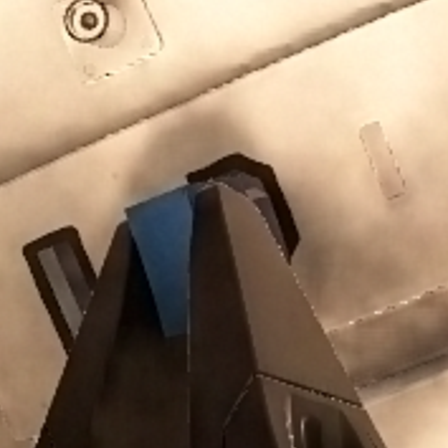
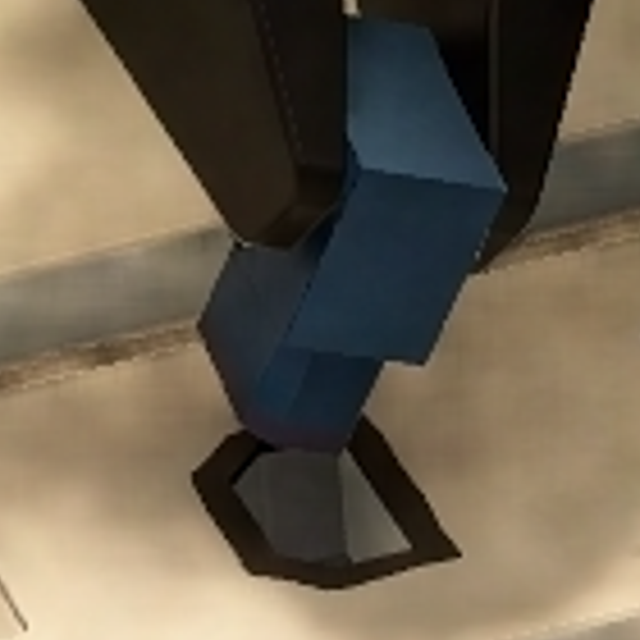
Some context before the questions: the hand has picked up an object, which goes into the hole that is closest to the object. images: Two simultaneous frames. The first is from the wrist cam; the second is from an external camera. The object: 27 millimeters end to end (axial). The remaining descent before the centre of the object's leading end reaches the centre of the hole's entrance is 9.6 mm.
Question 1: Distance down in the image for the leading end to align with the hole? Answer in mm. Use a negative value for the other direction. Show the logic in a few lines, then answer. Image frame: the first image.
Leading end at (261, 235), hole at (247, 218)
Gap along the axis ≈ 9.6 mm
Pushed straight in, it lands at (265, 228)
Its miss has a component of 9.6 px down in the image
Scale that way ≈ 5.38 px/mm
Offset = 9.6 / 5.38 = 1.8 mm
Answer: -1.8
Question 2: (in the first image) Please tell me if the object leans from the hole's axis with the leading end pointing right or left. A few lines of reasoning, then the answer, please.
Leading end at (261, 235)
20 mm back along its center line: (199, 255)
If it were straight, that would be at (252, 255)
The difference has a component of 54.6 px left
At about 6.47 px/mm, that's 54.6 / 6.47 = 8.4 mm
Its back end leans asin(8.4 / 20) = 25° that way, so its leading end points right
Answer: Right
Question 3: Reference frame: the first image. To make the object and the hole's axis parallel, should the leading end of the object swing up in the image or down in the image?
Down
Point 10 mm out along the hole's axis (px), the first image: (242, 225)
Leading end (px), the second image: (265, 382)
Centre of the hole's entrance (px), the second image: (315, 501)
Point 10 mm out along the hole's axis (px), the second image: (306, 390)
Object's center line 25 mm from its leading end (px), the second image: (386, 116)
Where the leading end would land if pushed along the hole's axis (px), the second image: (273, 488)
